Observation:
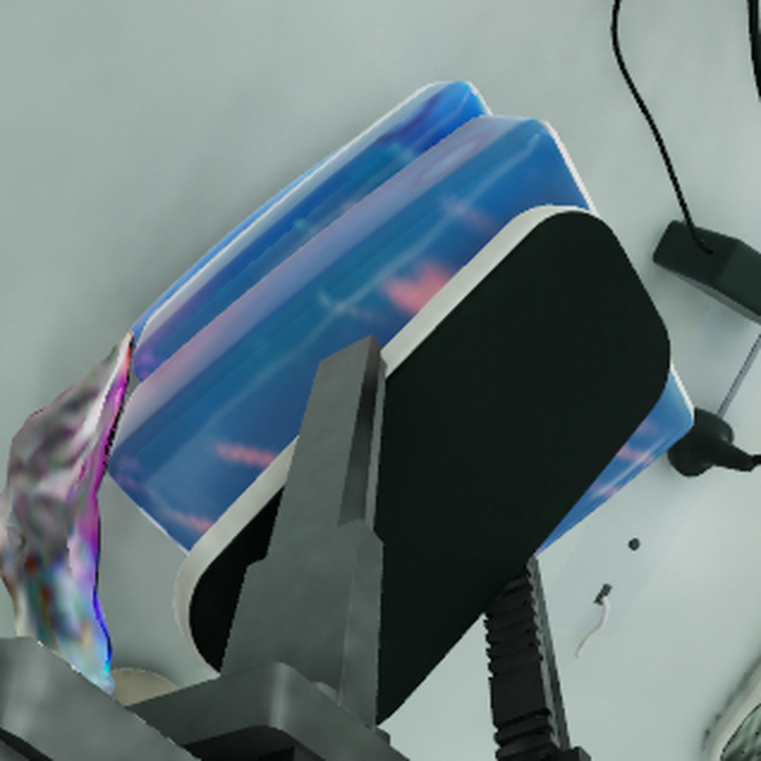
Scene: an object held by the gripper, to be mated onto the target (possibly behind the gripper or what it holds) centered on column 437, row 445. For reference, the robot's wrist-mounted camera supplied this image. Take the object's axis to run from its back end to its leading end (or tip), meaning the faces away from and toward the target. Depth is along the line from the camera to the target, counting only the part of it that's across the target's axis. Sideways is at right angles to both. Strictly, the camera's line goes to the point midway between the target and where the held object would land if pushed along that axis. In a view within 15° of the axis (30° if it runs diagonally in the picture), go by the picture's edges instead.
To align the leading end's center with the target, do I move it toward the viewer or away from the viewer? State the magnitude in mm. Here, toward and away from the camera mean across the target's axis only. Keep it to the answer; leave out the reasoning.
Away, 7.1 mm
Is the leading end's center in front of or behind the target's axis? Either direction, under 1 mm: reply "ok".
In front
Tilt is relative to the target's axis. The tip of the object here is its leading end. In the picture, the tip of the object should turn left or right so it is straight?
right
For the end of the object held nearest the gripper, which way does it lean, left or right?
right
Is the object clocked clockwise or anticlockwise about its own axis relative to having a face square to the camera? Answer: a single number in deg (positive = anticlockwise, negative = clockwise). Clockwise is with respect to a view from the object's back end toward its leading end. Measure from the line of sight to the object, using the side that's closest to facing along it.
-15.6
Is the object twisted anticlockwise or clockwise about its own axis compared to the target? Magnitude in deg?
Anticlockwise, 0.4°
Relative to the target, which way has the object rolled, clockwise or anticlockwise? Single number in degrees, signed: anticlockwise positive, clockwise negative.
0.4
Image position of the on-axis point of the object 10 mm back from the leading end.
(457, 476)
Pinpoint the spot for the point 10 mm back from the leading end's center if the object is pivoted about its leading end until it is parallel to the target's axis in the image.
(444, 483)
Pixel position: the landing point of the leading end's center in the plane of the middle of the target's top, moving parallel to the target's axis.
(414, 428)
